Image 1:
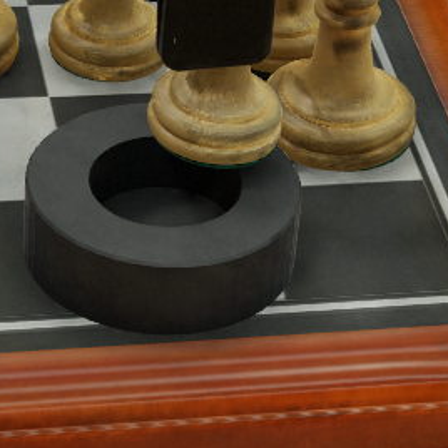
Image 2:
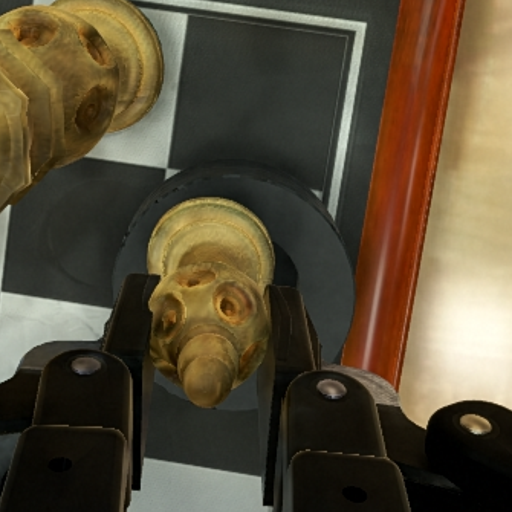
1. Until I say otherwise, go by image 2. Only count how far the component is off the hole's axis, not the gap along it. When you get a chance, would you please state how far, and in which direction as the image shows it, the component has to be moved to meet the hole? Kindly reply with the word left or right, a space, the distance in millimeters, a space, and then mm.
right 5.6 mm

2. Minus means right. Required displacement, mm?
-5.6 mm

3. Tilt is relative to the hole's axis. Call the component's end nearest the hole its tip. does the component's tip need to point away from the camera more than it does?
no

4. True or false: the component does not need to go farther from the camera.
False

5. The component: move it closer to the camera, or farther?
Farther

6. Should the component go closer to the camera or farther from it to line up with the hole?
Farther
